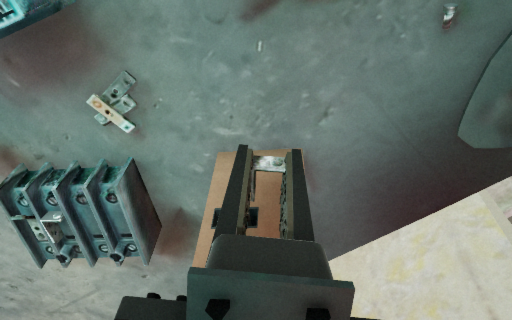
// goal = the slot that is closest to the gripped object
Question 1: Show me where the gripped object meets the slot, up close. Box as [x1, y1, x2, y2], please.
[200, 120, 310, 230]
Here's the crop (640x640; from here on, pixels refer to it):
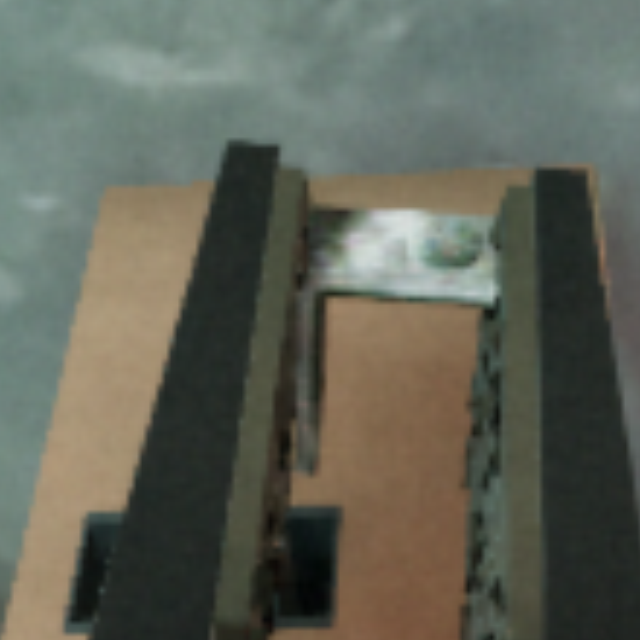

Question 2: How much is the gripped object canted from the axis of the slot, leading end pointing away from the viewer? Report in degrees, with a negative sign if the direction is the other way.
0

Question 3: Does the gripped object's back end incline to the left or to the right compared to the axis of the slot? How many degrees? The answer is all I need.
right, 7°

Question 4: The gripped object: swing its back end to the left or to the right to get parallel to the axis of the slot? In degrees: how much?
left, 7°

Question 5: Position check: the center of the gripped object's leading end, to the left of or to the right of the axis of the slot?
right

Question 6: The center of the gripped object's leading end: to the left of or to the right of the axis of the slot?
right
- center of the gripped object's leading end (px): [308, 449]
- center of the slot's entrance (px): [306, 564]
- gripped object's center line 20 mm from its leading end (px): [314, 261]
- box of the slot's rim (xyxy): [276, 515, 335, 616]
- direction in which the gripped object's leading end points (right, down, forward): [-0.03, 0.79, 0.61]
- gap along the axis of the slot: 14.3 mm
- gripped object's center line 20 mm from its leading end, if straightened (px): [282, 264]
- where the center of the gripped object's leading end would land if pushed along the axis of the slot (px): [325, 565]
